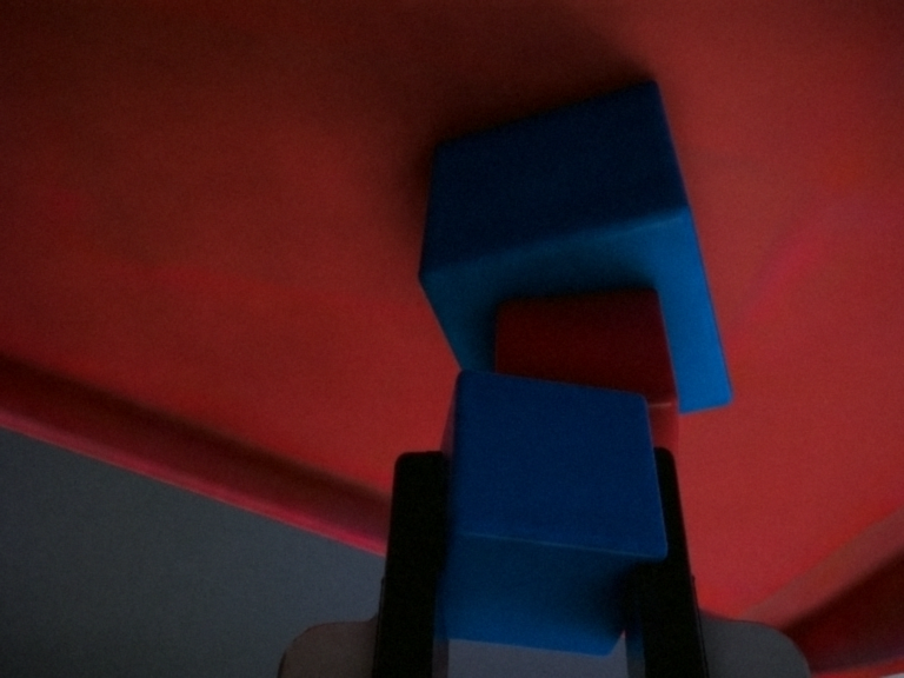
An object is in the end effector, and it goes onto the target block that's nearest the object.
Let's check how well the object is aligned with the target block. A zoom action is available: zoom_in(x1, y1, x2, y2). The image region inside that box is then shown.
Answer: zoom_in(280, 110, 830, 660)
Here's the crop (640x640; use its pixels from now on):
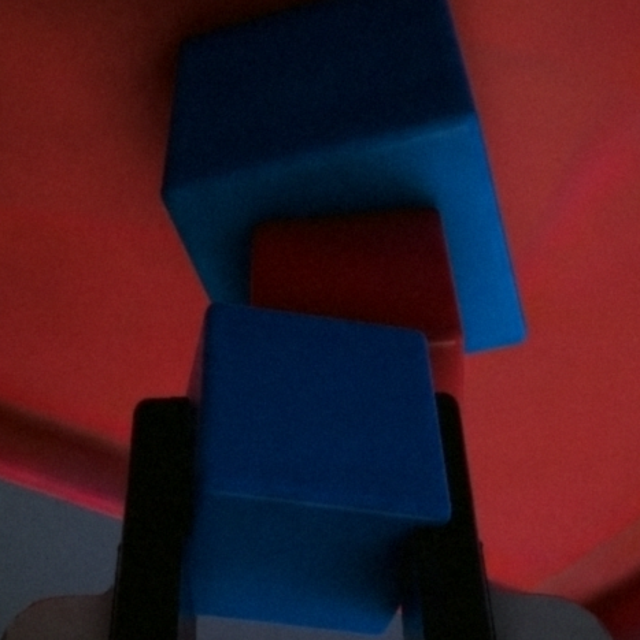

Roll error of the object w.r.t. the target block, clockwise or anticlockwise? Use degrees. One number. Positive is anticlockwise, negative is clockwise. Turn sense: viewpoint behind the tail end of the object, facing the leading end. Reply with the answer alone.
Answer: -18

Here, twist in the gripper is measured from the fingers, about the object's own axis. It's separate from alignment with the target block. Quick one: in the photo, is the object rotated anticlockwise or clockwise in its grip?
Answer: It's rotated clockwise in its grip.

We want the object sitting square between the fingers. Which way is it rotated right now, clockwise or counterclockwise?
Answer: Right now it's rotated clockwise, by 13°.

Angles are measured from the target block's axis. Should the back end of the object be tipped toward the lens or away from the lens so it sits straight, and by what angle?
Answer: Toward the lens, 3°

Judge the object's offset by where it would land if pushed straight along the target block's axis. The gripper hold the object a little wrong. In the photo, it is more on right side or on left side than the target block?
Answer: Left side

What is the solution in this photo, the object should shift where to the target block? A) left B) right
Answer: B

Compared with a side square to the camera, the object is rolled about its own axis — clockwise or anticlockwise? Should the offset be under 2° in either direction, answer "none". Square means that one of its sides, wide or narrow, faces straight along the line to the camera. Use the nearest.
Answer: clockwise

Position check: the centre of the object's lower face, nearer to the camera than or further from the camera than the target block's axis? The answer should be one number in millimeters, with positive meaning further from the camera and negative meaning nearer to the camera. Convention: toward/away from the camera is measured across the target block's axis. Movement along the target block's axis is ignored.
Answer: -9.1

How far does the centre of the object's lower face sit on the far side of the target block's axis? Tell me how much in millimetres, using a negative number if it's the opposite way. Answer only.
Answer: -9.1

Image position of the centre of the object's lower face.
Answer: (294, 382)

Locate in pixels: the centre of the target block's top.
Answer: (361, 414)

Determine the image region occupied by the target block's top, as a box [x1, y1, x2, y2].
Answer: [248, 335, 465, 482]

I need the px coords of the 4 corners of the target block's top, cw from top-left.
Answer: (248, 351), (465, 335), (463, 471), (271, 482)

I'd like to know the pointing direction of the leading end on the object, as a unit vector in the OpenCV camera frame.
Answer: [0.04, -0.69, 0.72]

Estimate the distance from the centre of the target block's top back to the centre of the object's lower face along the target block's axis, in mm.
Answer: 1.6

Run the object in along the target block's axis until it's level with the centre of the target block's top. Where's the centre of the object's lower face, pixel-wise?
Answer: (294, 373)

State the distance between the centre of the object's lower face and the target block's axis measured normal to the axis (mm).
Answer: 12.9
